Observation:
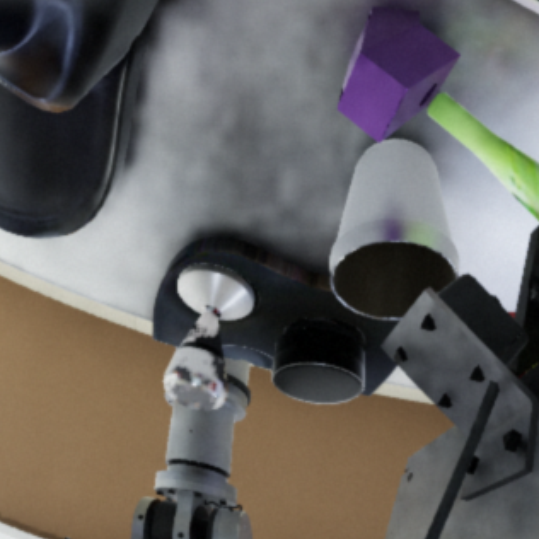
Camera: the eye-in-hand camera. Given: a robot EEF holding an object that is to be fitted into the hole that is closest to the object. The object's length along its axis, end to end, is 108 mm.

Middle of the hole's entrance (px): [428, 95]
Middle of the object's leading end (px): [432, 100]
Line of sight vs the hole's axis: 78.1°
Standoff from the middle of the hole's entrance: 2.3 mm
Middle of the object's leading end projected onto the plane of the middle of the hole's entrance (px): [428, 97]

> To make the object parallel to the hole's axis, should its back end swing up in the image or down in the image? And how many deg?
Up, 1.5°

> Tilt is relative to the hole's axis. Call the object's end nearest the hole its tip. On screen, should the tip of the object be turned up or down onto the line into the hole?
down

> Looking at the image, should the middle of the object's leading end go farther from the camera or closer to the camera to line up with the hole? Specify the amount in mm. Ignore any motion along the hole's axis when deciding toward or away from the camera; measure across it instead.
Unclear from this view: somewhere between 11.0 mm closer and 3.0 mm farther. A closer look or another angle would help.
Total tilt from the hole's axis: 1.6°
